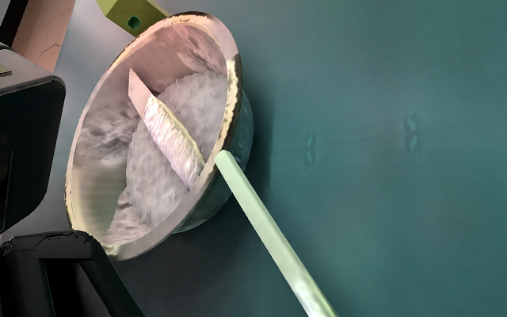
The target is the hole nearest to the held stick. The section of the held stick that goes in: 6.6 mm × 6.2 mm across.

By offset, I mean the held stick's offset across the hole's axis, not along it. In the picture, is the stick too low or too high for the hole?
It's too high in the picture.
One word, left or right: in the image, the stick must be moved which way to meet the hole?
right
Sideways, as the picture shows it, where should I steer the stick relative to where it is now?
Further right
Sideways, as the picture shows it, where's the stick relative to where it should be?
Too far left
